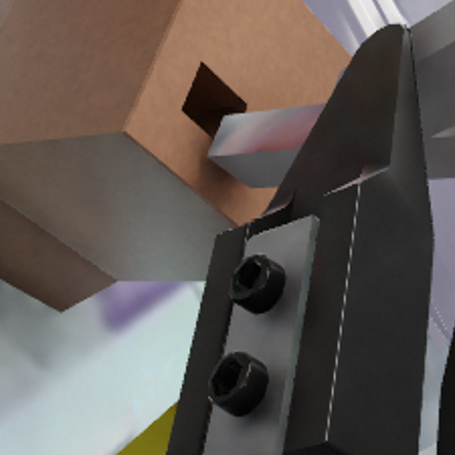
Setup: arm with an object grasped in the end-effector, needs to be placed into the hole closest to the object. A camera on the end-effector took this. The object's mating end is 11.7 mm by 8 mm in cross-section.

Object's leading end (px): x=236, y=152
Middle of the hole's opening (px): x=215, y=107
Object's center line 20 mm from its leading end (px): x=320, y=146
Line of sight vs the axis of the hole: 48°
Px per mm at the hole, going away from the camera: 3.9
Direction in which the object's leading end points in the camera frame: [-0.73, 0.13, 0.67]
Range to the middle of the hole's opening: 19.3 cm
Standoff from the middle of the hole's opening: 3 mm
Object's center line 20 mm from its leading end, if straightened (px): x=330, y=144
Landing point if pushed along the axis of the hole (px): x=224, y=153
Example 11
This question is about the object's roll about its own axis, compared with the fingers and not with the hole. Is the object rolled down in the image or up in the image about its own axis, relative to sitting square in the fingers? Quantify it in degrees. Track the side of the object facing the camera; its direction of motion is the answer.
1° down
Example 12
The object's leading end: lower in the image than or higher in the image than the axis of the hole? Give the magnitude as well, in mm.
8 mm lower
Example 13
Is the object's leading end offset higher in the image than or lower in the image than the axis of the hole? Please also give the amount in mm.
8 mm lower
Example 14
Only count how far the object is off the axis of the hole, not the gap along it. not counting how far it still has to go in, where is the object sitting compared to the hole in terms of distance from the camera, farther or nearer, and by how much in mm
farther, 1 mm
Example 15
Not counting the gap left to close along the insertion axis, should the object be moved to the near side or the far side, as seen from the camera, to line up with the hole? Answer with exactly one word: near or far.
near
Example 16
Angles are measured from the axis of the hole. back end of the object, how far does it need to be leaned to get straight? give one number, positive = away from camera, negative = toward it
+8°
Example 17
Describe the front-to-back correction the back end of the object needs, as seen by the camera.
Leaning away from the camera
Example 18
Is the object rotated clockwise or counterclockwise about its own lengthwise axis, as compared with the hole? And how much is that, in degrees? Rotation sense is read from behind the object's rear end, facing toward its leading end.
1° counterclockwise
